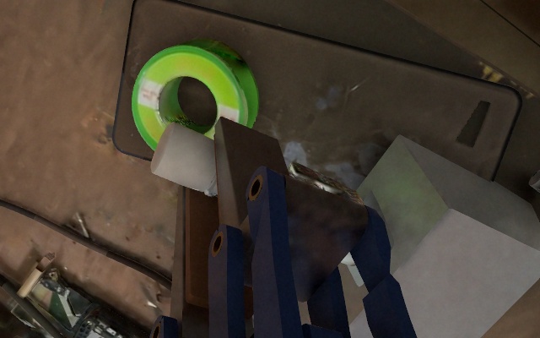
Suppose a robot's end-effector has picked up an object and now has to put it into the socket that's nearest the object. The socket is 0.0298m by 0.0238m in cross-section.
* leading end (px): (358, 230)
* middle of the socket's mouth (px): (364, 239)
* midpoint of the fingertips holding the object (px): (227, 169)
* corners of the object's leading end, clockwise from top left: (360, 193), (383, 227), (355, 269), (336, 232)
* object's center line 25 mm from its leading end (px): (298, 204)
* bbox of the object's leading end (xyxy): [336, 193, 383, 269]
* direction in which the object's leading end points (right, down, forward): [0.87, 0.38, 0.32]
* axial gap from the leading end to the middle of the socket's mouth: 0.9 mm
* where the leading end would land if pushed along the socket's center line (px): (360, 231)
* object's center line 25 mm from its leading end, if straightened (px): (300, 204)
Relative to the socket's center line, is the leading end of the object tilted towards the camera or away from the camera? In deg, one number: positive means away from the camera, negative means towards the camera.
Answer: -4
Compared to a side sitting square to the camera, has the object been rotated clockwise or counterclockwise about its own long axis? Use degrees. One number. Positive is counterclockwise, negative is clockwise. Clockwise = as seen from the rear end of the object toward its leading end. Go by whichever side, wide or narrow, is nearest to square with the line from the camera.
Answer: -20
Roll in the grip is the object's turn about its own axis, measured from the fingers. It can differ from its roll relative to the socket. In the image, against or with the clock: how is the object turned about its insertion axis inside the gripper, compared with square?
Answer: against the clock
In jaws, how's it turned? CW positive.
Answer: -13°
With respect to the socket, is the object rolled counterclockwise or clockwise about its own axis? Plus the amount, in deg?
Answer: 7° counterclockwise
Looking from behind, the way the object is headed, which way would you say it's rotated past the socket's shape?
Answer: Counterclockwise.
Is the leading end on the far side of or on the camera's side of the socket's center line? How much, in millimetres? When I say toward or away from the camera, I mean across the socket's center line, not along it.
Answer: 4.1 mm to the far side
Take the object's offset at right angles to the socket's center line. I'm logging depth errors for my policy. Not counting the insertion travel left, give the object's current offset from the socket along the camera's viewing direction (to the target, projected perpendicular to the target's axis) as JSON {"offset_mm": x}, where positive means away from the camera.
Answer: {"offset_mm": 4.1}
